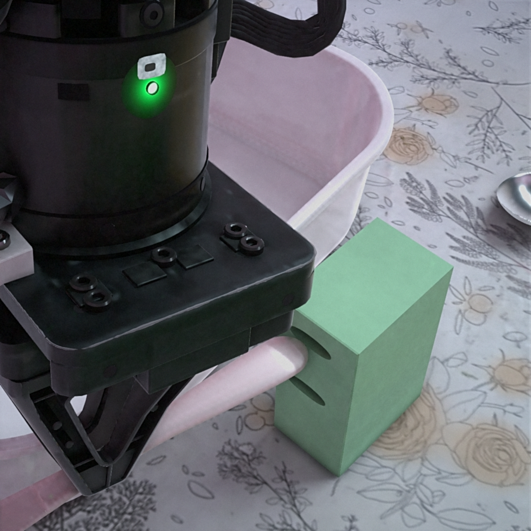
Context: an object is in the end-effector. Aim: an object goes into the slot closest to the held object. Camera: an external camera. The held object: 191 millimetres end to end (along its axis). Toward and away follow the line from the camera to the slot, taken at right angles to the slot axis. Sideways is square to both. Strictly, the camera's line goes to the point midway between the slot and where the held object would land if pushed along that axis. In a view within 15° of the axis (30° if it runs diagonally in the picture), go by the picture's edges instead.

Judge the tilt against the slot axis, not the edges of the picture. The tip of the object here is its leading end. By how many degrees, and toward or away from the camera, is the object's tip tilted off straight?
4 degrees, toward the camera.
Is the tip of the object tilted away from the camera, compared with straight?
No
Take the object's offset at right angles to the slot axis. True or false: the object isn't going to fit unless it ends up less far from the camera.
True
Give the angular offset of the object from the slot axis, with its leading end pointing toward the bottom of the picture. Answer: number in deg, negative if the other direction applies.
10
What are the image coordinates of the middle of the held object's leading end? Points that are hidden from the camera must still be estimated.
(303,344)
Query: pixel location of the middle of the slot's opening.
(310,342)
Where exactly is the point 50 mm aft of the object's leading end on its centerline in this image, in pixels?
(177,419)
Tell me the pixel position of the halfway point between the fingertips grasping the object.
(94,466)
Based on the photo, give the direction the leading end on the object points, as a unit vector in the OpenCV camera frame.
[0.81, -0.43, 0.40]
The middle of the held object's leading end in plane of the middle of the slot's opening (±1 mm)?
Yes
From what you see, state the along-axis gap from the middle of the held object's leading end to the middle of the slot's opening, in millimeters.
0.4 mm
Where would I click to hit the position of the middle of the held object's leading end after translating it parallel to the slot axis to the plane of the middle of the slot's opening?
(304,343)
